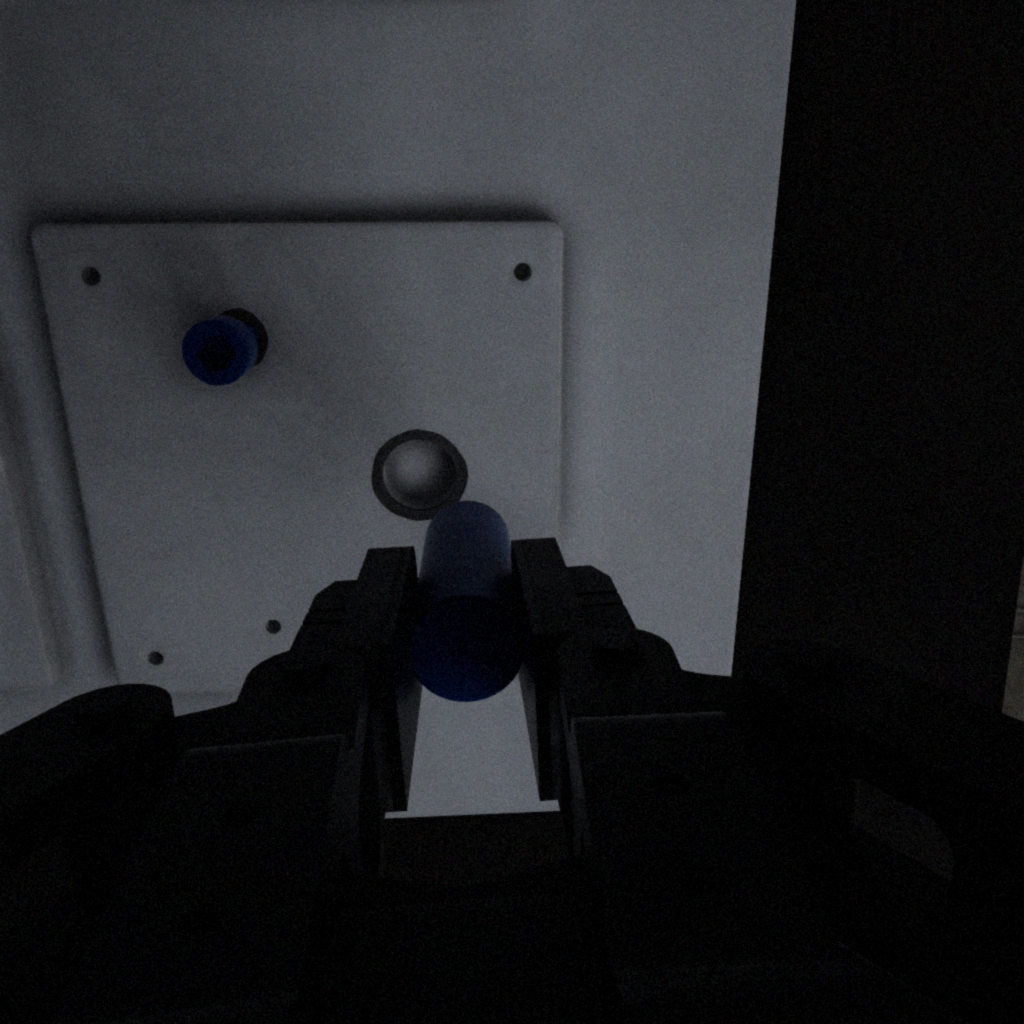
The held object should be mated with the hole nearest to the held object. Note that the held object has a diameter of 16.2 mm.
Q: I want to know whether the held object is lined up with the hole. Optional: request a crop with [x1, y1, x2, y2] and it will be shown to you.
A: [230, 360, 650, 780]
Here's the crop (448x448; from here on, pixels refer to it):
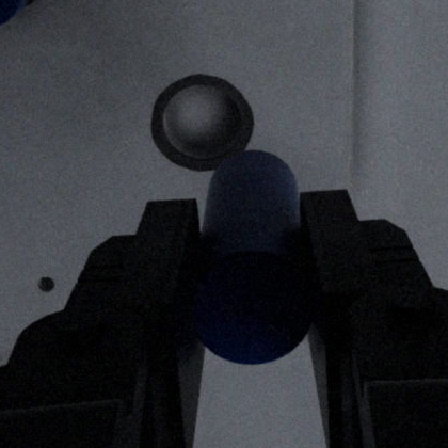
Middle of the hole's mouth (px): (202, 123)
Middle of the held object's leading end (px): (253, 192)
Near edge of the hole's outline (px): (204, 84)
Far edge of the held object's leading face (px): (250, 233)
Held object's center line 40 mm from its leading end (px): (252, 282)
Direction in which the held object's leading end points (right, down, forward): [-0.05, -0.28, 0.96]
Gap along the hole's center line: 33.5 mm
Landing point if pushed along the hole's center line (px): (252, 135)
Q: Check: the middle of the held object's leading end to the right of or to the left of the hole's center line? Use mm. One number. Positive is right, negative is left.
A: 10.9
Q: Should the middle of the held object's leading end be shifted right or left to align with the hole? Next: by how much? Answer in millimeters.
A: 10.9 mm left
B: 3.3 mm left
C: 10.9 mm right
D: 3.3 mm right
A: A
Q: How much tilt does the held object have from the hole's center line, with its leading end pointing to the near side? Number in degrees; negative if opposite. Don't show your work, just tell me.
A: -3
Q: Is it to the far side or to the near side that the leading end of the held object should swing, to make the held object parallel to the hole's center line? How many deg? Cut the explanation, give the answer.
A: Near side, 3°
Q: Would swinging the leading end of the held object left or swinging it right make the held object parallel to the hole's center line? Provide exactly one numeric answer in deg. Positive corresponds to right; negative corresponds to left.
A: -1
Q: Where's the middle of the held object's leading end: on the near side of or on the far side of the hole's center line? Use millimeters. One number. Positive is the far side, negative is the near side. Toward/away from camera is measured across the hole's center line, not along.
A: 1.8
